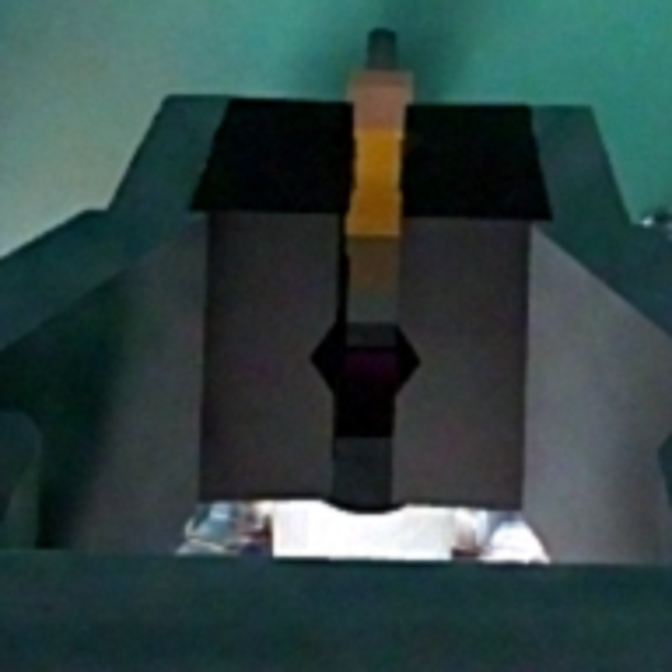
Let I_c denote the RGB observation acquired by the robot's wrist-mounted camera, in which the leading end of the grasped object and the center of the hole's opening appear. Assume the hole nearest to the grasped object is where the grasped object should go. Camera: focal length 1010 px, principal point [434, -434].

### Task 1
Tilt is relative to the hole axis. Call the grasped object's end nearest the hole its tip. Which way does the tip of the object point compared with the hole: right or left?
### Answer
Right
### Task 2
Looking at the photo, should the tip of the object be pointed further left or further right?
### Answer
It should be pointed further left.
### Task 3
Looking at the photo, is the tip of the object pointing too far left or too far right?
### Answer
It's pointing too far right.
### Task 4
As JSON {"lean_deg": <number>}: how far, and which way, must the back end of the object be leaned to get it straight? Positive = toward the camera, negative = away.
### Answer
{"lean_deg": 22}
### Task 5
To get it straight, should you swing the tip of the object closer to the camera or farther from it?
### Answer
farther
